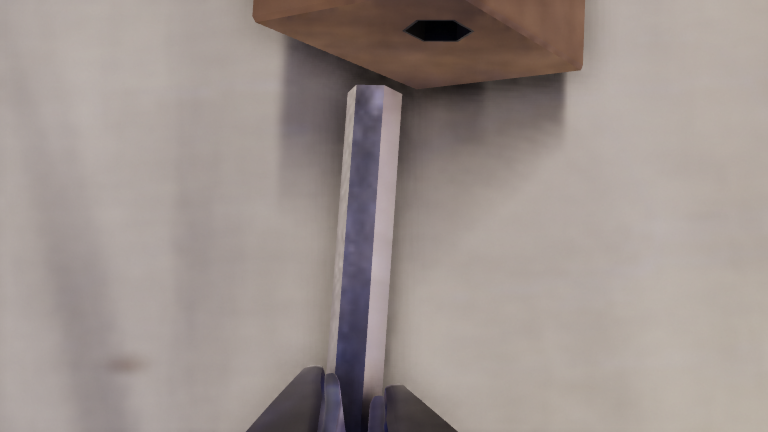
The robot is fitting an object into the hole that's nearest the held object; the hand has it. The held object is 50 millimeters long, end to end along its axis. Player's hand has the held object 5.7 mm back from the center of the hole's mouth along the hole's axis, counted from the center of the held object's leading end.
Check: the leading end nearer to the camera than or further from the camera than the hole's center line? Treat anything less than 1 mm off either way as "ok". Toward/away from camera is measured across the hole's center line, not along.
further
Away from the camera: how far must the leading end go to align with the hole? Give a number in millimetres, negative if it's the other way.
-3
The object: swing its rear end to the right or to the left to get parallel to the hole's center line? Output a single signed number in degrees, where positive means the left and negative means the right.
-1
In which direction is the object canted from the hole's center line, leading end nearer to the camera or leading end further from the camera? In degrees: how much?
further, 3°
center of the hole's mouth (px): (438, 31)
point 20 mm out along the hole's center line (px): (427, 236)
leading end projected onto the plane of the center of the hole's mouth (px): (378, 38)
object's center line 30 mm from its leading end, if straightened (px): (357, 397)
